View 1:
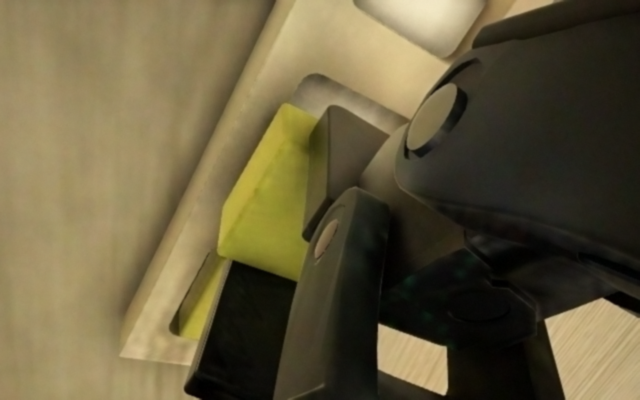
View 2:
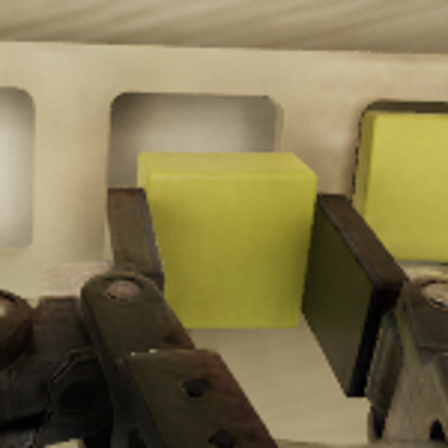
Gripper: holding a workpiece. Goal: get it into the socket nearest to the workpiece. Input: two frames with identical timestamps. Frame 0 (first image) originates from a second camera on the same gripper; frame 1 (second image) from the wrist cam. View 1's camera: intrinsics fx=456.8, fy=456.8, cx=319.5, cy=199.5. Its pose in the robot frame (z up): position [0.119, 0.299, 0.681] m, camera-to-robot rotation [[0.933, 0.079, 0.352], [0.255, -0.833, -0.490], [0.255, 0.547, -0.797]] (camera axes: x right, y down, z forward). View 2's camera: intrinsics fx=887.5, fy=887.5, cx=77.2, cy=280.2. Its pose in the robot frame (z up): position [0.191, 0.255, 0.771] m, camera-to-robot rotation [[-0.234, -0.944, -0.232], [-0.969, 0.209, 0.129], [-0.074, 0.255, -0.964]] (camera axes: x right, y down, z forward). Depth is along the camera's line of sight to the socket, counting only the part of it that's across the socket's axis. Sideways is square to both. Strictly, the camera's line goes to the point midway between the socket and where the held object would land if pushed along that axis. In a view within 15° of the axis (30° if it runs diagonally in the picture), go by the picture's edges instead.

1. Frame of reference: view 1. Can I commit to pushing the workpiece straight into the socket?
Not yet. Swing the workpiece's tail end 10 degrees right, pivoting on its leading end. Shift the workpiece 7.5 mm right and 3.7 mm away from the camera. Then slide it straight in.

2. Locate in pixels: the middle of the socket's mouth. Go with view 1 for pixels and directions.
(334, 161)

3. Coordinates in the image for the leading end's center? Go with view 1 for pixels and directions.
(310, 183)

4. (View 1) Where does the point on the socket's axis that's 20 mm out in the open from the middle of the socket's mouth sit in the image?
(360, 206)

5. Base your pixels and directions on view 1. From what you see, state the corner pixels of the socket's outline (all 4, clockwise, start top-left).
(308, 67), (427, 128), (354, 234), (238, 195)

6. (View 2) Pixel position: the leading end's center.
(210, 225)

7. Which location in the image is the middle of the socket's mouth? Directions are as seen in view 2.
(191, 181)

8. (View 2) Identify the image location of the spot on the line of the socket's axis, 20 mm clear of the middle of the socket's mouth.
(196, 197)

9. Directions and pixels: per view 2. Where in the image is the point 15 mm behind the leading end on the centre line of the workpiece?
(225, 251)

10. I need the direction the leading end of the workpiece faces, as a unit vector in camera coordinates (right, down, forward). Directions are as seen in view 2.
[-0.05, -0.37, 0.93]

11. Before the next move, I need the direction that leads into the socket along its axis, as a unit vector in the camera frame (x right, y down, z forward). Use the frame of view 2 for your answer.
[0.07, -0.26, 0.96]

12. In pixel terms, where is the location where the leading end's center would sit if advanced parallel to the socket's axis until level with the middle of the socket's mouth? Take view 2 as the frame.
(207, 217)

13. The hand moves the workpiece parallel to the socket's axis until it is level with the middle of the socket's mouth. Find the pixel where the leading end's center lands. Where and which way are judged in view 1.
(301, 164)

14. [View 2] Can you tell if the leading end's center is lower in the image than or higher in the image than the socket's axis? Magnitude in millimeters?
lower, 7.5 mm

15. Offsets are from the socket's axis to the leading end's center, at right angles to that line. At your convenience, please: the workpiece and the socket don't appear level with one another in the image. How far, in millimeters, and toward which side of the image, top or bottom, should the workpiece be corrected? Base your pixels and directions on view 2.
Toward the top, 7.5 mm
